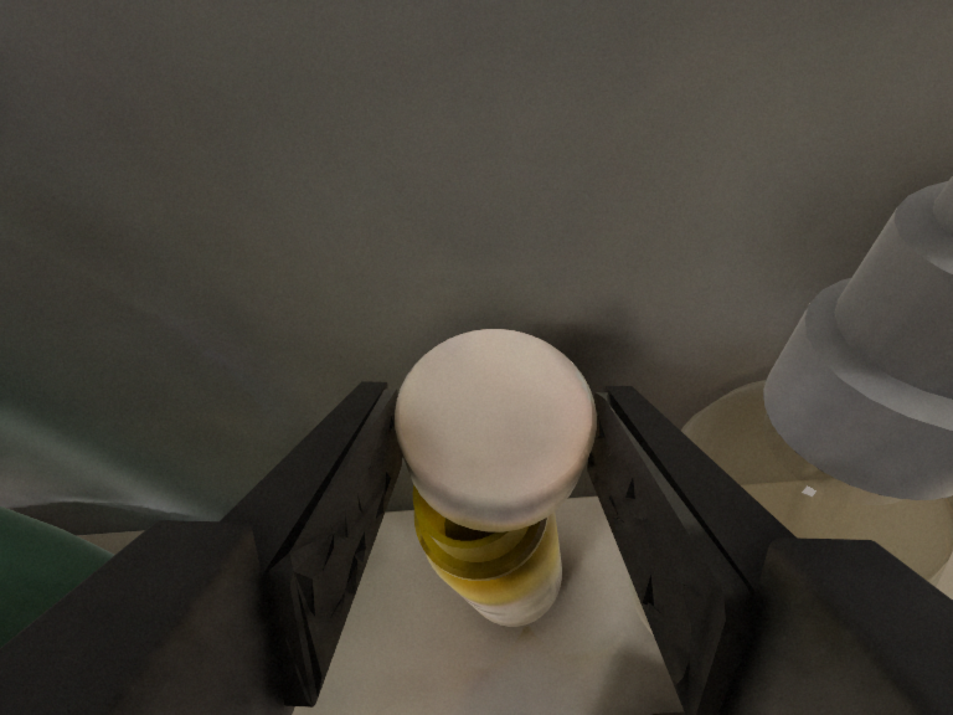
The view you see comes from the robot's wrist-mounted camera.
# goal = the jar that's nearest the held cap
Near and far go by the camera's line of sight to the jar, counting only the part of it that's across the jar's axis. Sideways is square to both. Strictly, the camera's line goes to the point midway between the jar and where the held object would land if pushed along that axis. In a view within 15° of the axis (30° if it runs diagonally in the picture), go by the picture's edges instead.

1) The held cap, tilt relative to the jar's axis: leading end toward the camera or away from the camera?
away
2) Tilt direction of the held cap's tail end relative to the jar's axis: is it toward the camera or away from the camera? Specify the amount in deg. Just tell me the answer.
toward, 8°
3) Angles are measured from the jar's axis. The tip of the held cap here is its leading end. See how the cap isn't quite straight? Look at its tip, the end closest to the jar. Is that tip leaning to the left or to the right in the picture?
Left
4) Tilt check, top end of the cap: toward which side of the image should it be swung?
Left
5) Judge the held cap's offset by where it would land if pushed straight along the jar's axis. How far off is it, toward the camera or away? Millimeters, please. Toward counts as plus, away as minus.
+3.2 mm
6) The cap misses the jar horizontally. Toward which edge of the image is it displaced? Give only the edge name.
right
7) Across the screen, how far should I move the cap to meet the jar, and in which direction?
7.6 mm to the left
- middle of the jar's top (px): (469, 484)
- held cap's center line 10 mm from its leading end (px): (494, 414)
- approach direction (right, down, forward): [0.19, 0.64, 0.74]
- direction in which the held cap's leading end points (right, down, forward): [0.02, 0.59, 0.81]
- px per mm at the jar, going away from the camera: 4.3
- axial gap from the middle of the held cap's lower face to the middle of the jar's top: 18.7 mm
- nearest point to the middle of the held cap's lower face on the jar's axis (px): (449, 443)
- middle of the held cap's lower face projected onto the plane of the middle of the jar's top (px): (507, 483)
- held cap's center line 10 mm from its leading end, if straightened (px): (483, 410)
